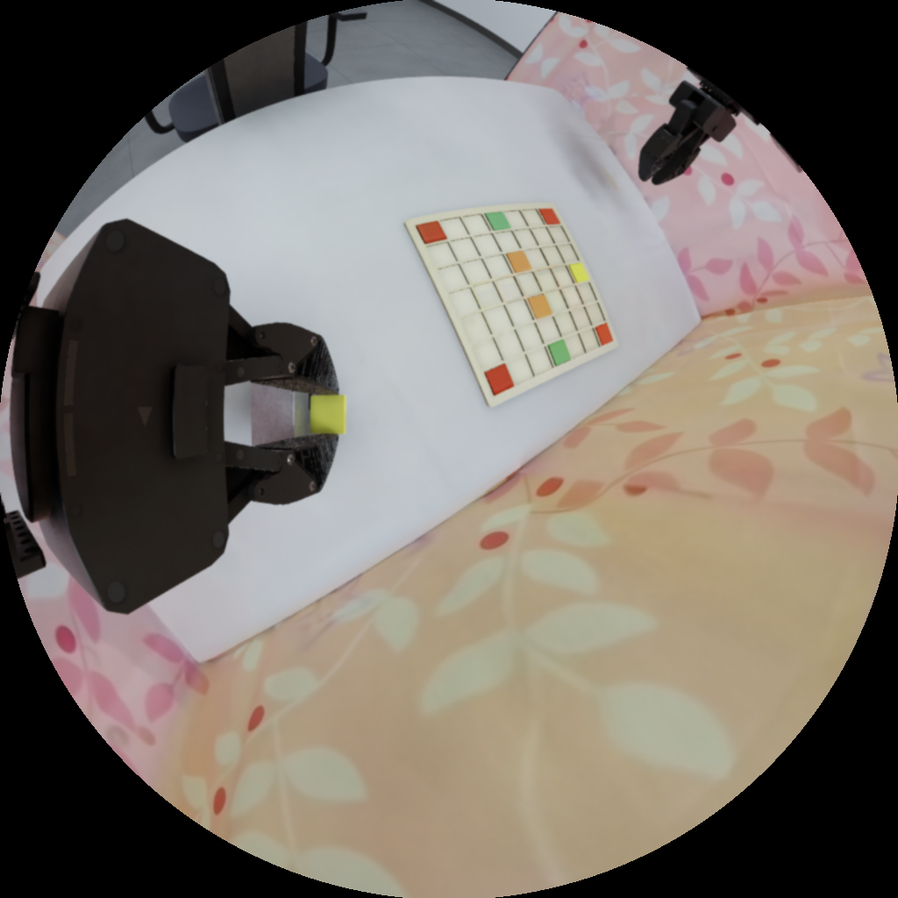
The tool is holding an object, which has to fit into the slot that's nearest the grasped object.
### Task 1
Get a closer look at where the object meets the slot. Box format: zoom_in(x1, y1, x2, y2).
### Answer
zoom_in(230, 340, 400, 510)
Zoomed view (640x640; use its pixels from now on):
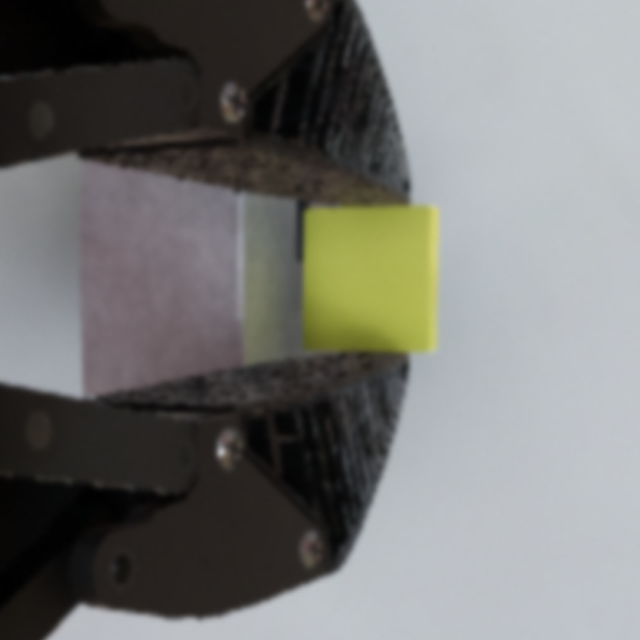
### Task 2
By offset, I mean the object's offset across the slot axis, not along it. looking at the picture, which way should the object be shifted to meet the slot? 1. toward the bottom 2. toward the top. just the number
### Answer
2
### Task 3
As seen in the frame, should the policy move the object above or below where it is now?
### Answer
Above
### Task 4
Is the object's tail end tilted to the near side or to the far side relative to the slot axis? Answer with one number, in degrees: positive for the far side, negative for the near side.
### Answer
-1
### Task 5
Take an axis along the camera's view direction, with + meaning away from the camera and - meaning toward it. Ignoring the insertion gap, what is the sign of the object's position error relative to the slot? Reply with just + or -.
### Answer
-
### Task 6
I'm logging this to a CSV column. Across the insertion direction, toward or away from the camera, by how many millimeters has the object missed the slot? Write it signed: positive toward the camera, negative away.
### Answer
6.1
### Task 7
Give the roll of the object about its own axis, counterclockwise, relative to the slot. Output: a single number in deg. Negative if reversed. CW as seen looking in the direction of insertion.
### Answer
-1
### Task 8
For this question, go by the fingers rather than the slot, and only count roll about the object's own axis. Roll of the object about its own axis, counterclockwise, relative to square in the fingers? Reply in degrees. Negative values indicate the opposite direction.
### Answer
-1
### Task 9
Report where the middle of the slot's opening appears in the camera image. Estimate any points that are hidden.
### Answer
(303, 190)
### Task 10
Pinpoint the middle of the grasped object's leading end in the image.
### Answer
(308, 279)
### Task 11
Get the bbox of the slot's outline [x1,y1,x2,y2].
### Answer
[296, 117, 311, 262]
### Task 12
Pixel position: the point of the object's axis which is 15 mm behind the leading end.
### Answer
(380, 279)
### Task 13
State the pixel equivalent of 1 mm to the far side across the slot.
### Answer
2.5
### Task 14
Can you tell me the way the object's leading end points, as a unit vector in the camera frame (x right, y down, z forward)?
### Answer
[-1.00, -0.03, 0.08]
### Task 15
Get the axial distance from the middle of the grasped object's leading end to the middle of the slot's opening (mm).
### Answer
4.0 mm
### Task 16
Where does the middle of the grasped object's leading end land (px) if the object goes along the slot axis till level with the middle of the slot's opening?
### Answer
(289, 280)
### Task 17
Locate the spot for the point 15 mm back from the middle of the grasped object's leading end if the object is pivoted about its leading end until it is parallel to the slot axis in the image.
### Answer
(381, 277)
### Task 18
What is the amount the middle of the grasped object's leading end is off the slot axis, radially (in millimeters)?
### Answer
17.4 mm
